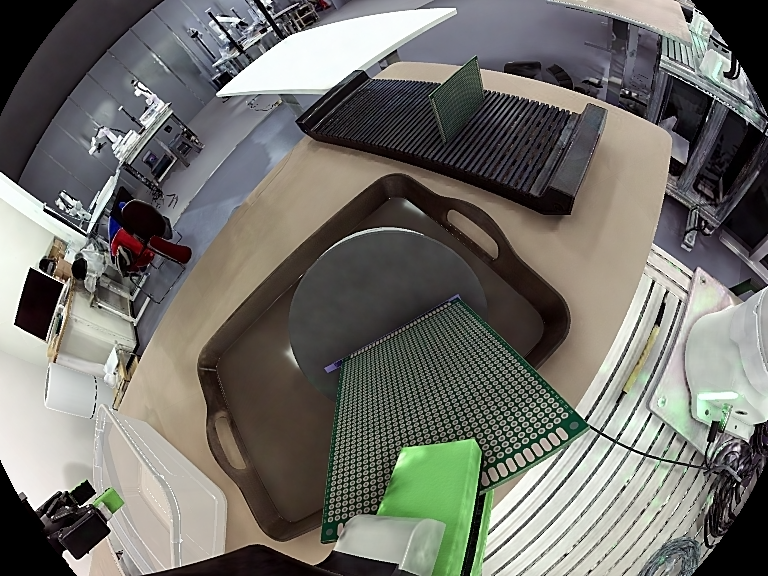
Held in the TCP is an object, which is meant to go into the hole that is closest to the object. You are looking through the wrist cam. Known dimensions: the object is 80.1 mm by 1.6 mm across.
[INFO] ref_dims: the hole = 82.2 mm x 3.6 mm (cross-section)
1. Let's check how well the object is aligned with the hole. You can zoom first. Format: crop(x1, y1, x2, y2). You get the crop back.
crop(250, 220, 520, 490)
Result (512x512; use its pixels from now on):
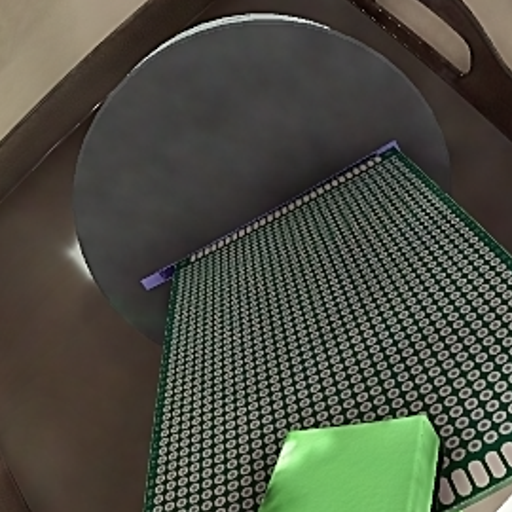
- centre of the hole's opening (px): [267, 219]
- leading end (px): [284, 208]
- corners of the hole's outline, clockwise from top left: [158, 272], [376, 152], [380, 161], [164, 280]
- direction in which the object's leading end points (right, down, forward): [-0.06, -0.24, 0.97]
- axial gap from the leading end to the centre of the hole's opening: 1.6 mm
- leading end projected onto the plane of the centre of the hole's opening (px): [283, 206]
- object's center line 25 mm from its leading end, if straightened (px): [293, 243]

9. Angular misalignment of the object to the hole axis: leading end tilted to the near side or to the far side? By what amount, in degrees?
far side, 0.6°

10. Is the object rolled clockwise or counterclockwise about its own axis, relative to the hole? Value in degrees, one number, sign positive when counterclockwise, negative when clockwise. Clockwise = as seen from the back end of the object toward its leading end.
-1.3

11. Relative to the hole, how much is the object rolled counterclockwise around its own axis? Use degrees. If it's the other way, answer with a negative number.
-1.3

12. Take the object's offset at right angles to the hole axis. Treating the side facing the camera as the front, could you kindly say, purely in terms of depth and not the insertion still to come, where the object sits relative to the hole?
In front of it

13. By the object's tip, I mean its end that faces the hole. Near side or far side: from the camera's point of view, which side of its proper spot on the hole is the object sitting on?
Near side
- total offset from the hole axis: 7.0 mm
